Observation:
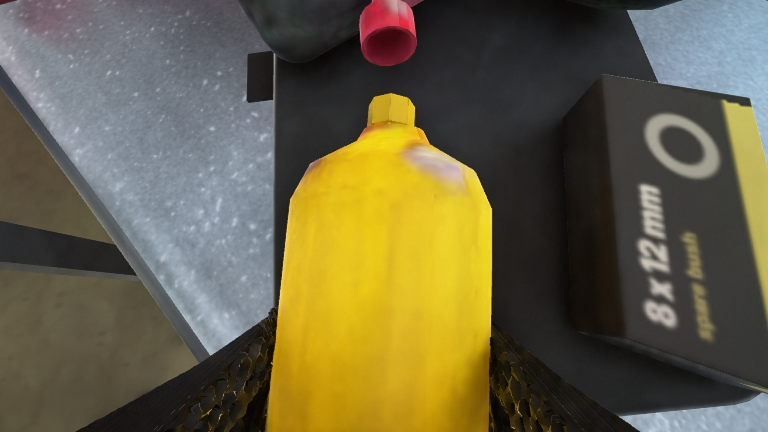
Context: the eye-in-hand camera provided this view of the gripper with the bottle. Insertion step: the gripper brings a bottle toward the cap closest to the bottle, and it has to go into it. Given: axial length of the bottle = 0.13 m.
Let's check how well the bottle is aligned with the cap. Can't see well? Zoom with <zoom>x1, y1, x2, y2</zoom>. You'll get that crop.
<zoom>240, 0, 560, 320</zoom>
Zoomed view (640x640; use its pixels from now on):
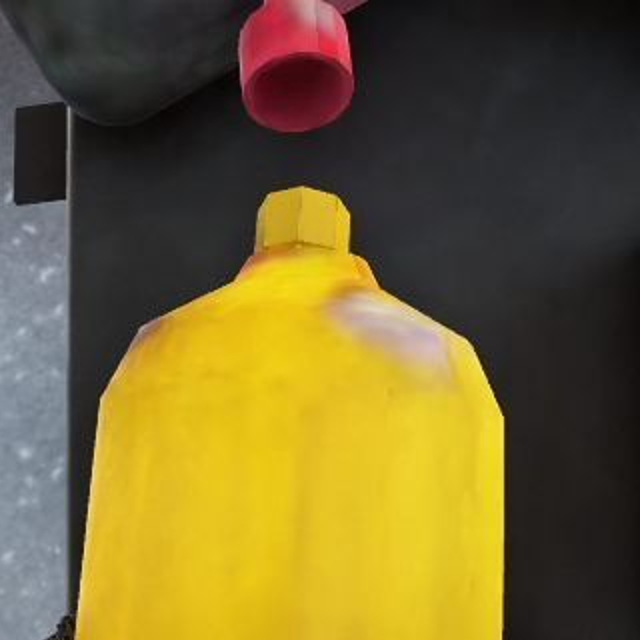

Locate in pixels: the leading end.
(303, 213)

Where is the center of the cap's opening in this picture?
(297, 94)

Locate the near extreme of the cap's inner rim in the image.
(295, 55)

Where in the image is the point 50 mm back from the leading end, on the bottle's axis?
(282, 516)

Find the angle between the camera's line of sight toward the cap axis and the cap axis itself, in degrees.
49.0°

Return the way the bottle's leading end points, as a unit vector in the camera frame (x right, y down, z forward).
[0.07, -0.98, 0.19]

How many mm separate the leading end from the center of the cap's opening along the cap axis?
24.6 mm

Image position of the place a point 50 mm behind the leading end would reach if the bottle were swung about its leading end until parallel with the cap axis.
(326, 516)

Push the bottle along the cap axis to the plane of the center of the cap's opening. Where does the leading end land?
(294, 86)

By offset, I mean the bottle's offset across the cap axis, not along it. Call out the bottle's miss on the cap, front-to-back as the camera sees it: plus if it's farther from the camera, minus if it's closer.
-1.9 mm

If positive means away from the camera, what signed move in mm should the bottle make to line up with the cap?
+1.9 mm

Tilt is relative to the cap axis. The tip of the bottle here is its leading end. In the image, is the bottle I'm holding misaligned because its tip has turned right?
Yes

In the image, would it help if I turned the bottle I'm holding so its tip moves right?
No

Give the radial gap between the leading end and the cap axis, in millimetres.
2.0 mm
